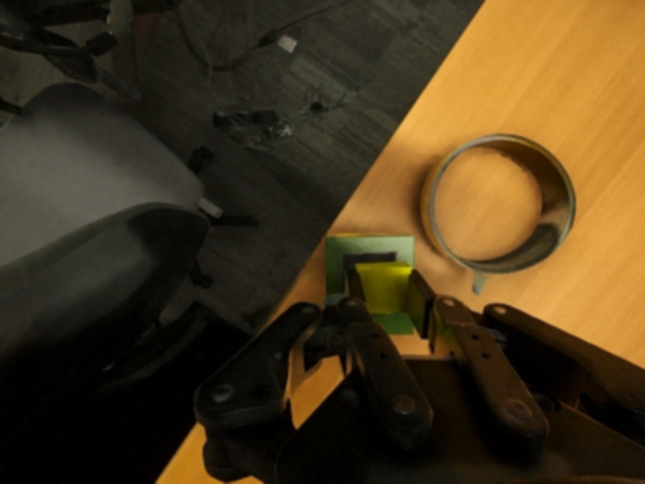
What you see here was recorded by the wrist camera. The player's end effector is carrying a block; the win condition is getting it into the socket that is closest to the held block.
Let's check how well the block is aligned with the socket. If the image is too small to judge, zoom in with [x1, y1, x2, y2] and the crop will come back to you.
[330, 210, 460, 340]
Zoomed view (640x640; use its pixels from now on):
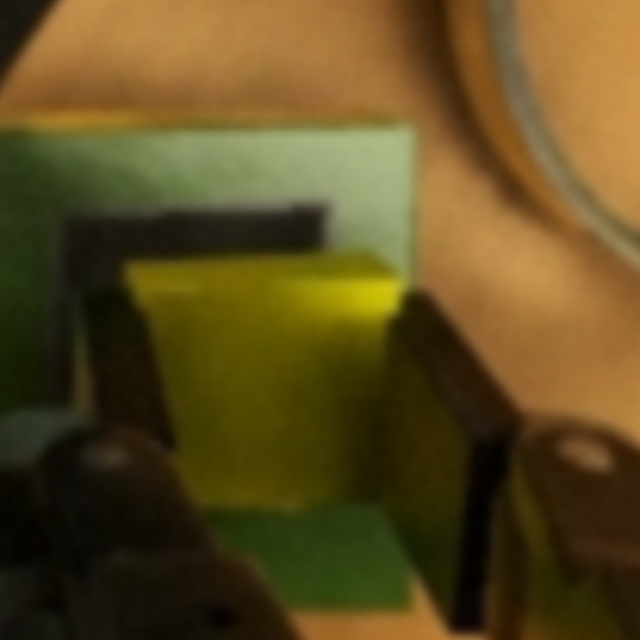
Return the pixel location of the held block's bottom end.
(237, 357)
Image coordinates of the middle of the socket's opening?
(186, 325)
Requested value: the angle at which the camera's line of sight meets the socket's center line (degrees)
13
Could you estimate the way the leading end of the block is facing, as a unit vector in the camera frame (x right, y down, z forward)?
[0.02, -0.16, 0.99]
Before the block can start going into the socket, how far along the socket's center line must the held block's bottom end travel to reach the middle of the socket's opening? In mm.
Can't tell exactly when looking along the axis: roughly 1 to 20 mm. A look from the side would help.
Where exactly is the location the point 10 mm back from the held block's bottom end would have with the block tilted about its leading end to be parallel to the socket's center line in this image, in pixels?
(249, 377)
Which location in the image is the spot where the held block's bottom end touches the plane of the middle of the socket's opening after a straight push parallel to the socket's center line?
(232, 349)
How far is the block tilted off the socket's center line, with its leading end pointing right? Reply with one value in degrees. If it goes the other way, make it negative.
-2
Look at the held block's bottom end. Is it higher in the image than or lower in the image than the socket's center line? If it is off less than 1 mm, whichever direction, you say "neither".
lower
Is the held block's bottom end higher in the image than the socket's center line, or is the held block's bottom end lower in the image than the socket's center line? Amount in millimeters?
2.9 mm lower
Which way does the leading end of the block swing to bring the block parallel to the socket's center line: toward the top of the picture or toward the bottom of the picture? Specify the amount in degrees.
4° down
